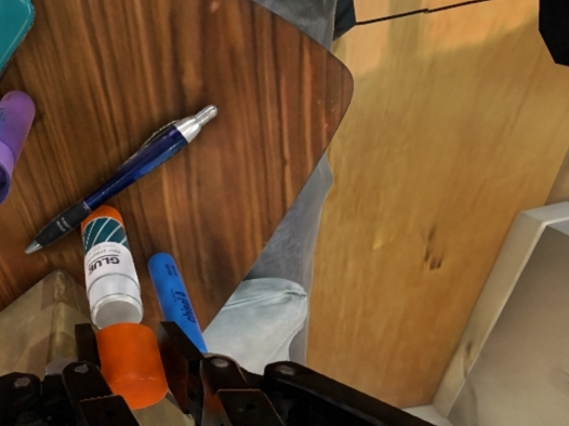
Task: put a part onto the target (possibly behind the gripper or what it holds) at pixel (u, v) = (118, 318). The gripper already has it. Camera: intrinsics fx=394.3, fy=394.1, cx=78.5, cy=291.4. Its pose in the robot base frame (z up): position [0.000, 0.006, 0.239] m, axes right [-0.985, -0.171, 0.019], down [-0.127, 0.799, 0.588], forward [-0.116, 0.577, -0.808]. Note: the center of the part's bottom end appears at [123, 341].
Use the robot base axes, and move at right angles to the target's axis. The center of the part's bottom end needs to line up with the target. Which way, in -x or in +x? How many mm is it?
0 mm

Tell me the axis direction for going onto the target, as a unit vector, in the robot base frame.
[0.00, 0.00, -1.00]

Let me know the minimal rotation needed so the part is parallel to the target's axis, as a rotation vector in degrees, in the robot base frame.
[12, 4, 0]

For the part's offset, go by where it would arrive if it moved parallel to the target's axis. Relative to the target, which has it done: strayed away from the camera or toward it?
toward

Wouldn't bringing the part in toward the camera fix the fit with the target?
No

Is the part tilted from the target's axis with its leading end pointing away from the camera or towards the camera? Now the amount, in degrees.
towards, 13 deg

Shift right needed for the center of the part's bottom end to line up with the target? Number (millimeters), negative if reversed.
-1

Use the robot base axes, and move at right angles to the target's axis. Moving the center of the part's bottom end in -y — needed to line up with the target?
no

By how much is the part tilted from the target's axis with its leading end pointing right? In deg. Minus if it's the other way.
0

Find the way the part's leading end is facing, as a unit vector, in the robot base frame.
[0.08, -0.20, -0.98]
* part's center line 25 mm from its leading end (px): [131, 394]
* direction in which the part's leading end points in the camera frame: [-0.06, -0.75, 0.66]
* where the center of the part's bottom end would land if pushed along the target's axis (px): [118, 315]
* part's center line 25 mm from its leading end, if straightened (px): [130, 387]
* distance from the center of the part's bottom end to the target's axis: 2 mm
